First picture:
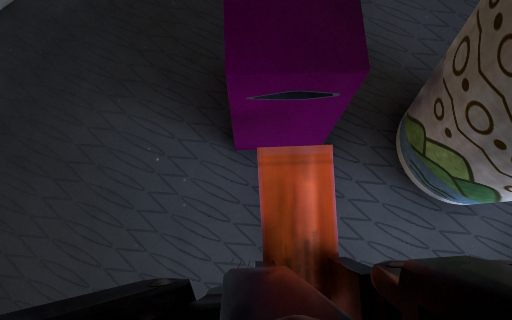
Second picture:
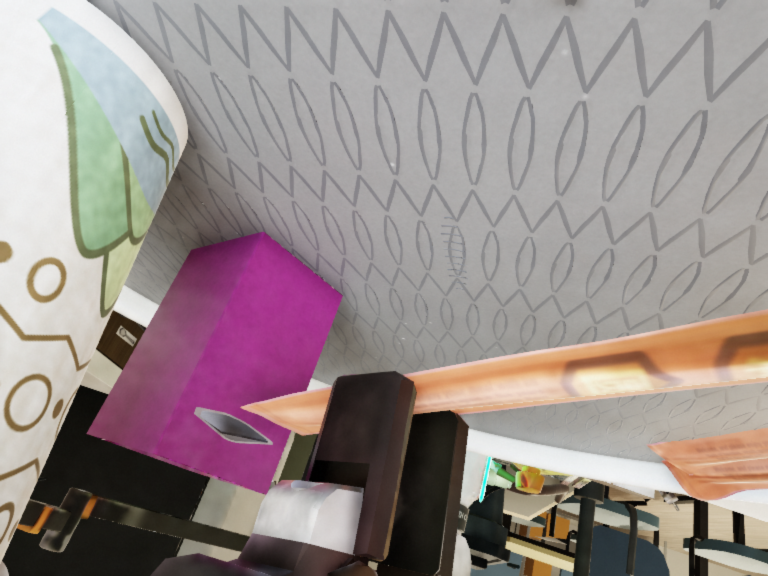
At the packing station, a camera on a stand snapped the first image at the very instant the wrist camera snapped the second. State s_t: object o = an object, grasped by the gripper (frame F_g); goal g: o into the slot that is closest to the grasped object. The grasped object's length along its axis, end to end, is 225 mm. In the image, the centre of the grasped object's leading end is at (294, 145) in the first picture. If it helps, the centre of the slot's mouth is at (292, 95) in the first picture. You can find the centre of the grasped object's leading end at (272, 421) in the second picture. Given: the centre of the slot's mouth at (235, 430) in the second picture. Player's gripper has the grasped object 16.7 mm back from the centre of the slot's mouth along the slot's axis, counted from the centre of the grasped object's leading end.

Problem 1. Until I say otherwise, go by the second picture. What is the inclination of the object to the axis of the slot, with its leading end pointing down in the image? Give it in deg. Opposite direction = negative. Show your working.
Leading end at (272, 421)
50 mm back along its center line: (406, 402)
If it were straight, that would be at (398, 441)
The difference has a component of 40.2 px up in the image
At about 4.18 px/mm, that's 40.2 / 4.18 = 9.6 mm
Its rear end leans asin(9.6 / 50) = 11° that way, so its leading end points down in the image
Answer: +11
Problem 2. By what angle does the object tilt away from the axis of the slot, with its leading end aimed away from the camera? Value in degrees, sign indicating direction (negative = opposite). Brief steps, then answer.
If it were straight, the object would be seen about 38° from end-on
It's seen about 41° from end-on
Its rear end leans 41 - 38 = 3° away from the camera, so its leading end points toward the camera
Answer: -3
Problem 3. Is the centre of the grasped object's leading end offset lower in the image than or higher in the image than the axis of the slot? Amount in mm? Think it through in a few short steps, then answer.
Leading end at (272, 421), slot at (235, 430)
Gap along the axis ≈ 16.7 mm
Pushed straight in, it lands at (241, 416)
Its miss has a component of 14.5 px up in the image
Scale that way ≈ 3.21 px/mm
Offset = 14.5 / 3.21 = 4.5 mm
Answer: higher, 4.5 mm
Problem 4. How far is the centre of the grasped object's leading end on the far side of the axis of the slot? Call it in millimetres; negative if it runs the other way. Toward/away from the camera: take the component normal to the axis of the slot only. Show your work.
The second picture: leading end at (272, 421), slot at (235, 430)
The first picture: leading end at (294, 145), slot at (292, 95)
Let g be the gap along the axis, d the offset away from the second picture's camera, and s the offset downward in the second picture
s ≈ -4.5 mm
In the second picture it looks 10.1 mm out along the axis: 0.56 g + 0.83 d + 0.02 s = 10.1
In the first picture it looks 17.1 mm out along the axis: 0.91 g + 0.03 d - 0.41 s = 17.1
Solving: g = 16.7 mm, d = 1.0 mm
Answer: +1.0
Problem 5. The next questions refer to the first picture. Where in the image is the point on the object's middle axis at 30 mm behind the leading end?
(299, 233)
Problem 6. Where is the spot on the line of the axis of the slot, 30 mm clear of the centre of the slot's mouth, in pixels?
(299, 180)
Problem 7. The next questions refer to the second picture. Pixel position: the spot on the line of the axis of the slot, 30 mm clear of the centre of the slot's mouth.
(294, 441)
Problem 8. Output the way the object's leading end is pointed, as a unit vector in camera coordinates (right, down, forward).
[-0.80, 0.25, 0.55]
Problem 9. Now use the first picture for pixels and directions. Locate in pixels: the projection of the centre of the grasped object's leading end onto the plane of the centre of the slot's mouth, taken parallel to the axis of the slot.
(291, 101)
